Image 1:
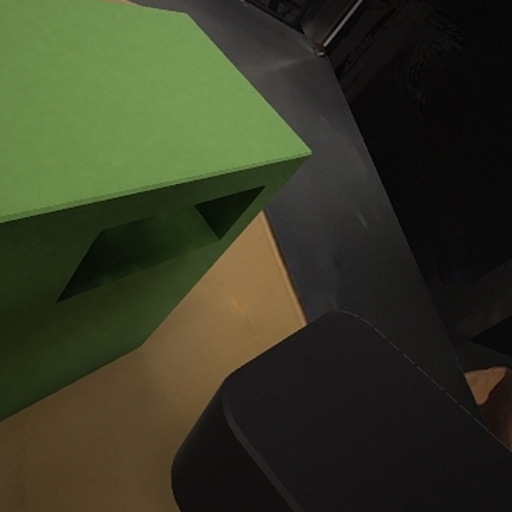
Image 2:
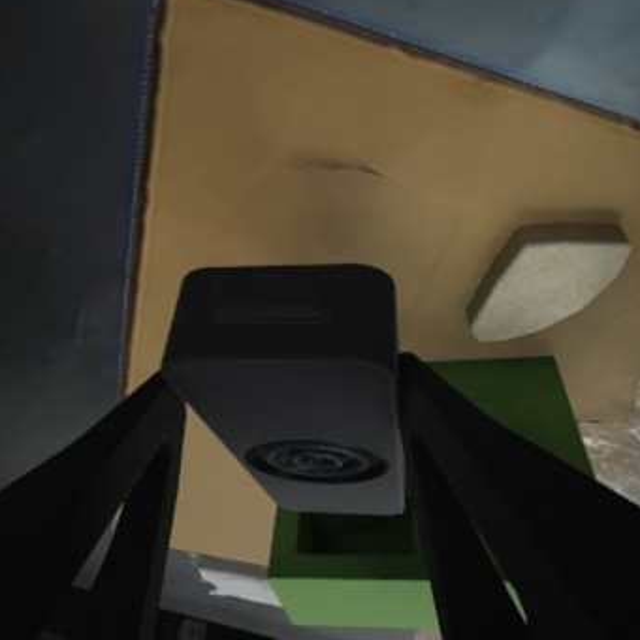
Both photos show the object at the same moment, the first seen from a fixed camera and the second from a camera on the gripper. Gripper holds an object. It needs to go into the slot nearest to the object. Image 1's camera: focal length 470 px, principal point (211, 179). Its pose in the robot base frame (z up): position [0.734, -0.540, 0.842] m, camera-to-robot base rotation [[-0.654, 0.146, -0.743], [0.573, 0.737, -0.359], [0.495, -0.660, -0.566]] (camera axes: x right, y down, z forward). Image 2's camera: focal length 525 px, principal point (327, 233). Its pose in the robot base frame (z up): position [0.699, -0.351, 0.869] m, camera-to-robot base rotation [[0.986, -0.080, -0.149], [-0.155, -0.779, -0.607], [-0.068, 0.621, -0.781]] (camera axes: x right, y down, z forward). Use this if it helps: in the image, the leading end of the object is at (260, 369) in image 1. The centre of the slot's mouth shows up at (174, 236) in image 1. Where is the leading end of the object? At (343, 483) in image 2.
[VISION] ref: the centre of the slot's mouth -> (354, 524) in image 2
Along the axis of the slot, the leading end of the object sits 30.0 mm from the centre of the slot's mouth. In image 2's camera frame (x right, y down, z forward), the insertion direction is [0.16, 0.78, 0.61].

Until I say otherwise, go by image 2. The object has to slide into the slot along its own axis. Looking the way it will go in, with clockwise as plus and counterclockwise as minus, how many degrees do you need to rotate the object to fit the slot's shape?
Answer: -2°
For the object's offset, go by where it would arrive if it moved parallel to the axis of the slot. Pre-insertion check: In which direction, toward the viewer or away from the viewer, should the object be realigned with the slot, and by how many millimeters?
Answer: Toward the viewer, 2 mm
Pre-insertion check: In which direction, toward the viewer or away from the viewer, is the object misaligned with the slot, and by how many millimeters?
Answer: Away from the viewer, 2 mm
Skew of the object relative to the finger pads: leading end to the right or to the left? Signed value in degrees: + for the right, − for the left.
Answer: 8
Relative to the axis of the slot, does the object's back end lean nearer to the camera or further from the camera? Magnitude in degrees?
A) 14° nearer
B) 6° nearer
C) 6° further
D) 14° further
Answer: A
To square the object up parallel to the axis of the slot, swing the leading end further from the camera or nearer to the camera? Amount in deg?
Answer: 14° nearer
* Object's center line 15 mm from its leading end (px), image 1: (323, 438)
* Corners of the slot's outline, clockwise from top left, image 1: (98, 230), (268, 184), (220, 240), (55, 303)
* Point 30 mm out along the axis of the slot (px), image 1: (264, 366)
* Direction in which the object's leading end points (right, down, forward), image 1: [-0.65, -0.57, 0.51]
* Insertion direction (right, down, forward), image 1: [-0.57, -0.74, 0.36]
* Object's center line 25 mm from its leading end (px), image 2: (335, 465)
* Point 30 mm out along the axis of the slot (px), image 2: (344, 488)
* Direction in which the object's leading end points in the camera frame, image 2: [0.13, 0.61, 0.78]
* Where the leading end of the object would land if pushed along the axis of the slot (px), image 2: (353, 520)
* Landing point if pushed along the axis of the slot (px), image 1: (171, 241)
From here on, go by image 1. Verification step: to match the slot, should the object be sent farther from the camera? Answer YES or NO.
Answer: NO
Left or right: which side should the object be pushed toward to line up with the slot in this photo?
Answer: right
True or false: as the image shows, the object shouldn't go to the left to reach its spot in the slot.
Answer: True
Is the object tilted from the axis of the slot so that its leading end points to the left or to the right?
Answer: Left
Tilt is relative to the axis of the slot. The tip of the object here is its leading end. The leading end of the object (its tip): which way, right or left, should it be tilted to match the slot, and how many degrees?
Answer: Right, 8°
